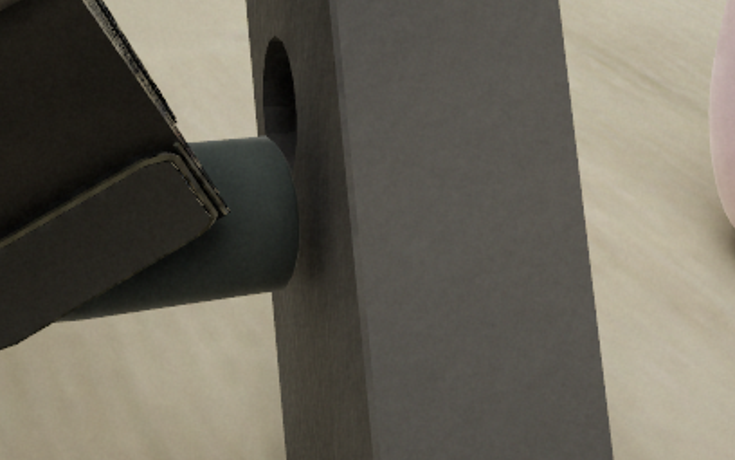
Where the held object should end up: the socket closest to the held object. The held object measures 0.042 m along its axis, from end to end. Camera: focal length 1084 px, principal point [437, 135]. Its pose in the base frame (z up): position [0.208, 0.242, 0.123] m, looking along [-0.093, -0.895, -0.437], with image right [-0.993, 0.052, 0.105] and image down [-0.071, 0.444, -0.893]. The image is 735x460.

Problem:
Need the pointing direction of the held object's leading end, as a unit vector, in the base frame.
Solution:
[-0.92, -0.39, -0.04]

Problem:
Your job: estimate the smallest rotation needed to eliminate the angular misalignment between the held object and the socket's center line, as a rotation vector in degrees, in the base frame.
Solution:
[-1, 2, -6]

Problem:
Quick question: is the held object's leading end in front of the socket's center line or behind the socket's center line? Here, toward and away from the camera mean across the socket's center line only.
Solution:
In front

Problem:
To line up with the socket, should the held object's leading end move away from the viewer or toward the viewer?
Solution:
Away

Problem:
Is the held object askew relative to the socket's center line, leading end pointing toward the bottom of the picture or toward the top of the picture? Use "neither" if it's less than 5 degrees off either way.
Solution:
neither

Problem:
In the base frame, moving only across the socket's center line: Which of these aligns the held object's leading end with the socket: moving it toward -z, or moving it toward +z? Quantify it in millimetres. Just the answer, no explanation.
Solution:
5 mm +z

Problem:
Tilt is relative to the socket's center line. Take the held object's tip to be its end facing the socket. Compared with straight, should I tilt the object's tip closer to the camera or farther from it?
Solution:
Closer to the camera.

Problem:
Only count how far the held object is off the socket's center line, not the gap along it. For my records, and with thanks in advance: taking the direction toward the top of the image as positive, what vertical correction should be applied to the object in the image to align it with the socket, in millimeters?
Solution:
+13 mm

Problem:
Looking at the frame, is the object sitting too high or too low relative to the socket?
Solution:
Too low

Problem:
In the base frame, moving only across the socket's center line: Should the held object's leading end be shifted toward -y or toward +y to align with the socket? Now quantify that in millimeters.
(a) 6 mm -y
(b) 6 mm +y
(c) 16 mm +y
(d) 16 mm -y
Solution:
d

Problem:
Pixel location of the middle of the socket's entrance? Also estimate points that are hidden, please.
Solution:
[278, 110]

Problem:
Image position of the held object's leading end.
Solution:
[277, 212]

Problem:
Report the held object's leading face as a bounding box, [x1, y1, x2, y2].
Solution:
[253, 136, 304, 289]

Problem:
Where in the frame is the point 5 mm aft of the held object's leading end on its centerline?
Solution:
[236, 217]

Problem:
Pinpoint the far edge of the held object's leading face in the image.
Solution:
[254, 211]

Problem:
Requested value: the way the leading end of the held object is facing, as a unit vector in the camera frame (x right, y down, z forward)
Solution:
[0.89, -0.08, 0.46]

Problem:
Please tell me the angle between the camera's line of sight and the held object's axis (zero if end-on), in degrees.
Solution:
71.6

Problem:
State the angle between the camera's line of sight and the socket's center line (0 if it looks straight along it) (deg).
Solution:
77.6

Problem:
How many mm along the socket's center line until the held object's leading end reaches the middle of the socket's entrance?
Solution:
4 mm

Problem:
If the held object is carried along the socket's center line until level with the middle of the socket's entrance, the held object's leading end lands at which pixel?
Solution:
[307, 210]
